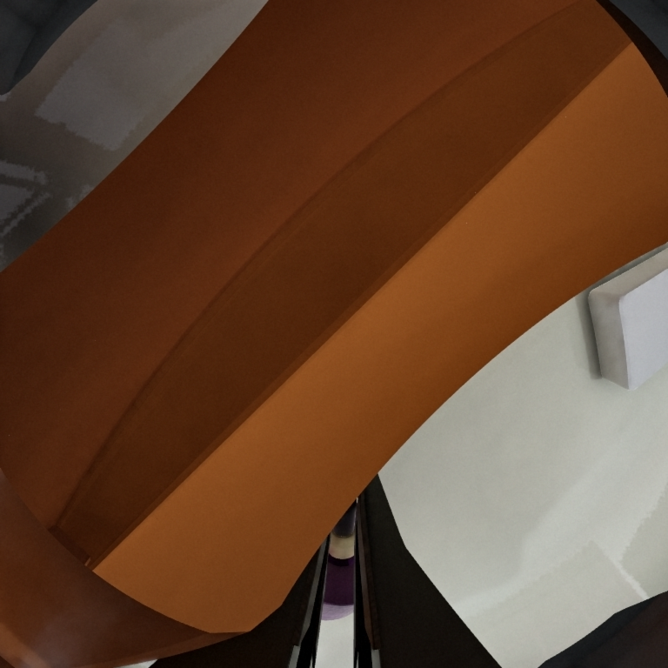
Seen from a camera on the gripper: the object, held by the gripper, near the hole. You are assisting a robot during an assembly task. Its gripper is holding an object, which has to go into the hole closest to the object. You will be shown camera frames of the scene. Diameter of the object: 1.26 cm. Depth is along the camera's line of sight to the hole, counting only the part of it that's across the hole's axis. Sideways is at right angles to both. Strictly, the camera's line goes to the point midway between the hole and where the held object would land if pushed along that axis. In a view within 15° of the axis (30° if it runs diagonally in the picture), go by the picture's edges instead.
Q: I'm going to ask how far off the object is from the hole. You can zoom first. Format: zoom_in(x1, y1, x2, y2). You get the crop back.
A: zoom_in(300, 500, 400, 600)
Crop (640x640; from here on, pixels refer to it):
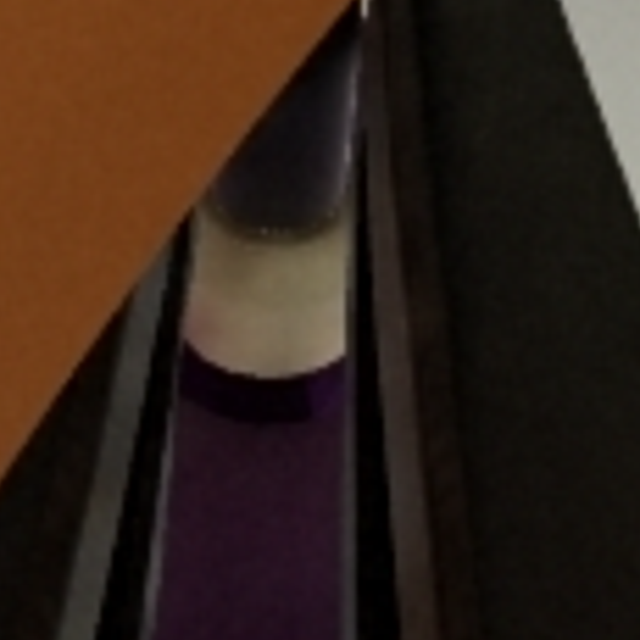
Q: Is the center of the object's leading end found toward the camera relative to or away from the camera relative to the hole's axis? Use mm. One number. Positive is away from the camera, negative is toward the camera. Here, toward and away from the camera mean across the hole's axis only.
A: 0
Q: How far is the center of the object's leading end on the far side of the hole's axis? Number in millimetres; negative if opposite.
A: 0
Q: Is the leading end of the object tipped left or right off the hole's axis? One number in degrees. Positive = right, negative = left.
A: +11
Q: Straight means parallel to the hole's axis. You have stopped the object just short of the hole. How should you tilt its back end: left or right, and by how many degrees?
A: Right, 11°
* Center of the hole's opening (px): (262, 311)
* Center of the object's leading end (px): (270, 296)
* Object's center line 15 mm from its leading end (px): (277, 183)
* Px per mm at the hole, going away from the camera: 14.2
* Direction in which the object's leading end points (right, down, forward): [-0.01, 0.89, 0.46]
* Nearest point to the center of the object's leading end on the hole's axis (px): (272, 294)
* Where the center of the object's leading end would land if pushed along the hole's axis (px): (260, 312)
